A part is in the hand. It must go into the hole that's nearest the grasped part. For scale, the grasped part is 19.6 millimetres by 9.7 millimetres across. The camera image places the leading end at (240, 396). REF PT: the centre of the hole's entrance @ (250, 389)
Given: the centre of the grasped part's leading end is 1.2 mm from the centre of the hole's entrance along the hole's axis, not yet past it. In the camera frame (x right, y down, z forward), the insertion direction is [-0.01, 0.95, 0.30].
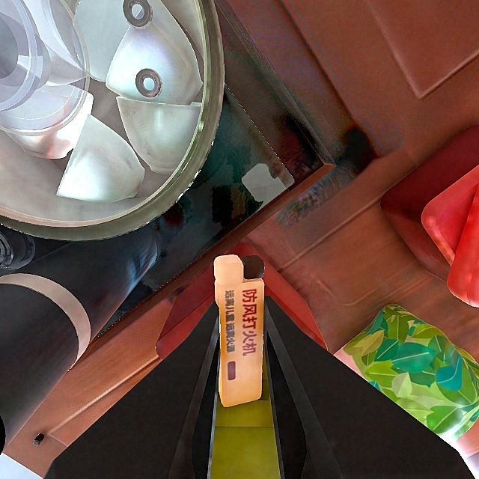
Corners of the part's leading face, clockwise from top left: (219, 392), (255, 383), (261, 400), (223, 409)
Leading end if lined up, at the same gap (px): (250, 387)

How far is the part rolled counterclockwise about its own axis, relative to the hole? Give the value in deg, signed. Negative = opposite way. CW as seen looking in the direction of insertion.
14.5

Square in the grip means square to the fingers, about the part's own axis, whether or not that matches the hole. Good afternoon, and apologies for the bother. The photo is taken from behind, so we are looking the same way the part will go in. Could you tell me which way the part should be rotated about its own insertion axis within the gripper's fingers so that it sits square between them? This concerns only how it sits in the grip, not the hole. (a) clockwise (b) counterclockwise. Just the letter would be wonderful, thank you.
a

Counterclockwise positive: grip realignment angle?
-14.1°

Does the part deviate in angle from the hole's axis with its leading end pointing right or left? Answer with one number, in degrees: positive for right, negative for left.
1.2

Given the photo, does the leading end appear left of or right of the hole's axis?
Left

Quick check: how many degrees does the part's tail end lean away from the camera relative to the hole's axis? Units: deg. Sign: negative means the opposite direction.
0.3

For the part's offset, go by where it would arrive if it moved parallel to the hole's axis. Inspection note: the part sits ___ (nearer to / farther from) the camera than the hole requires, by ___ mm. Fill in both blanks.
Nearer to, 5.2 mm

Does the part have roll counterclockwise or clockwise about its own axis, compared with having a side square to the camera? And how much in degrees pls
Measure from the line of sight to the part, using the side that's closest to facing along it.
Counterclockwise, 14.6°
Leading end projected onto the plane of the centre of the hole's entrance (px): (240, 397)
